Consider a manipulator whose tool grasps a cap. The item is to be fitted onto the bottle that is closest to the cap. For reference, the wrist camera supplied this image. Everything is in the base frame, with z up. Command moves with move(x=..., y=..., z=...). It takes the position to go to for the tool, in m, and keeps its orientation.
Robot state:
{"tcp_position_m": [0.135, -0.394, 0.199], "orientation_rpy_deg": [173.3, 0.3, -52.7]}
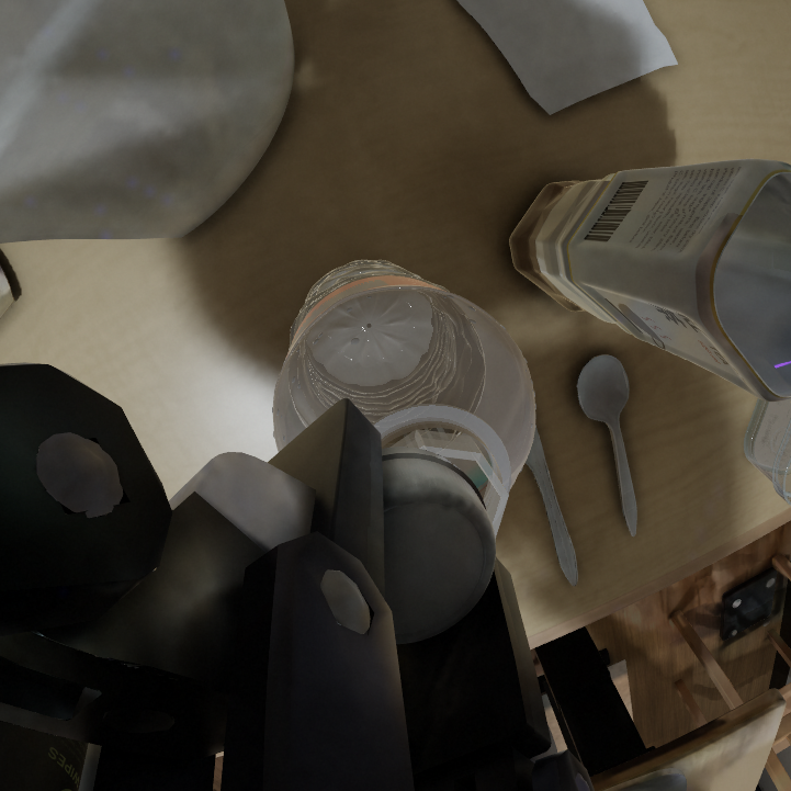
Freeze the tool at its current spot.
move(x=0.135, y=-0.394, z=0.199)
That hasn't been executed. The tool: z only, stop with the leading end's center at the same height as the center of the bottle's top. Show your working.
Now at [0.135, -0.394, 0.199]
Move by [0.000, 0.000, -0.005]
x: 0.135 + 0.000 = 0.135
y: -0.394 + 0.000 = -0.394
z: 0.199 - 0.005 = 0.194
Answer: move(x=0.135, y=-0.394, z=0.194)
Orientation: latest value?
[173.3, 0.3, -52.7]
